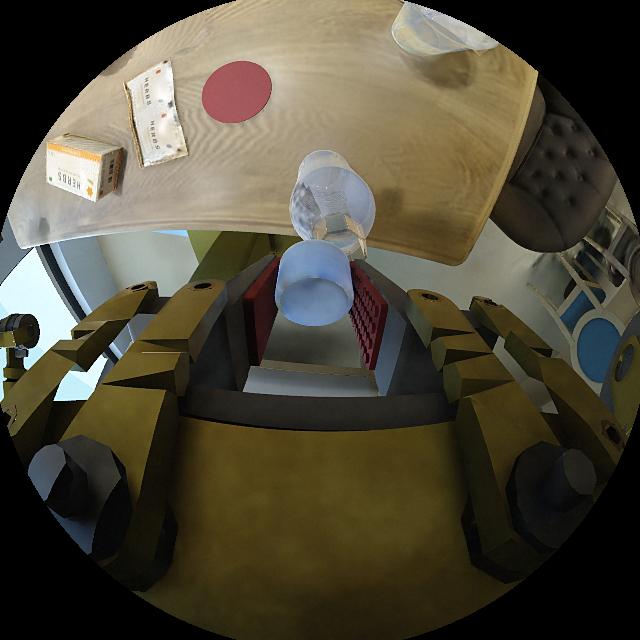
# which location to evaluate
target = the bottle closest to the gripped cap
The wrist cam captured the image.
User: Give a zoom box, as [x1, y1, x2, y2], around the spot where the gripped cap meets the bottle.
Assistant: [230, 190, 410, 370]
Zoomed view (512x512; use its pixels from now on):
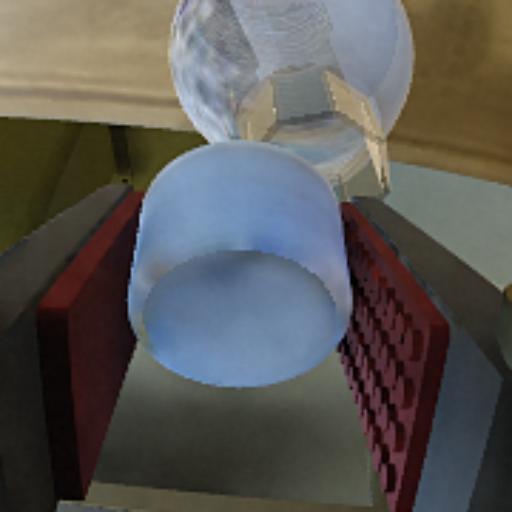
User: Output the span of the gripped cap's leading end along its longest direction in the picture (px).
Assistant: 198 px
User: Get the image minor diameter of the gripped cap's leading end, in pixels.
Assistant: 157 px
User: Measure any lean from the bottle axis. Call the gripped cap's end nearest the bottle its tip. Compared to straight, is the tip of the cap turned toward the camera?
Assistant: Yes
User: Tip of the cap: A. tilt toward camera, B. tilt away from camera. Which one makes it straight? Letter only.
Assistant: B
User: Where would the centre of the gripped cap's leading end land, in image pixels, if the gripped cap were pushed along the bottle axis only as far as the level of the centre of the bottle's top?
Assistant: (240, 189)
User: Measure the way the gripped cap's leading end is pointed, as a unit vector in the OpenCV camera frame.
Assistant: [-0.01, -0.77, 0.64]
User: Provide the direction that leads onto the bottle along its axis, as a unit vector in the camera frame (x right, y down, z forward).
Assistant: [-0.02, -0.74, 0.67]
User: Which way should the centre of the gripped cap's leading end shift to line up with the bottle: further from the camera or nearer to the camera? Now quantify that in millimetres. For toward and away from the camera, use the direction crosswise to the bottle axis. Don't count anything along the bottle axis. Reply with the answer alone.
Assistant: nearer, 1 mm
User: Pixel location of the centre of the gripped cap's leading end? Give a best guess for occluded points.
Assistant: (240, 222)
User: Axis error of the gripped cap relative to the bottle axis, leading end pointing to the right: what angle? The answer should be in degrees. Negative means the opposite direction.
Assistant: 0.6
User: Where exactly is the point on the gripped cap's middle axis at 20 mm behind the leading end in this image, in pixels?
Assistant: (239, 310)
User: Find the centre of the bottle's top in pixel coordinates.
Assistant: (318, 178)
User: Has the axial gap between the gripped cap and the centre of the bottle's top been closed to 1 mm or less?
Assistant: no
